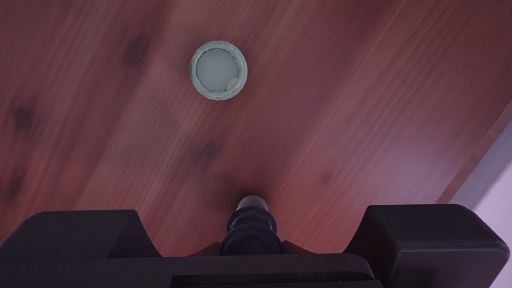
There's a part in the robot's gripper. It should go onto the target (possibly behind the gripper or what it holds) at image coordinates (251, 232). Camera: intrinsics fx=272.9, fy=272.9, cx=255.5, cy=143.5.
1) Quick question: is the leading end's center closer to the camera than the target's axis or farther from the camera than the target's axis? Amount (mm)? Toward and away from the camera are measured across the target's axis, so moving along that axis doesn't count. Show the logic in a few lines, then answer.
Leading end at [251, 252], target at [251, 232]
Gap along the axis ≈ 34.5 mm
Pushed straight on, it lands at [252, 223]
Its miss has a component of 9.5 px closer to the camera
Scale that way ≈ 1.34 px/mm
Offset = 9.5 / 1.34 = 7.1 mm
Answer: closer, 7.1 mm
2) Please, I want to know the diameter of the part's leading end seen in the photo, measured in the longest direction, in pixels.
64 px
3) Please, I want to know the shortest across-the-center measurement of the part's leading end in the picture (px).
58 px
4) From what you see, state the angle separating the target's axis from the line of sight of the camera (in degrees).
29°
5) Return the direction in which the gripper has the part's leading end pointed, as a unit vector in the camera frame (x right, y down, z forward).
[-0.03, -0.19, 0.98]
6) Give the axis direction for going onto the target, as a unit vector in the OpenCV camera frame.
[0.01, -0.20, 0.98]
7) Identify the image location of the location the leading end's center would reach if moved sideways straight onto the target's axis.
[250, 264]
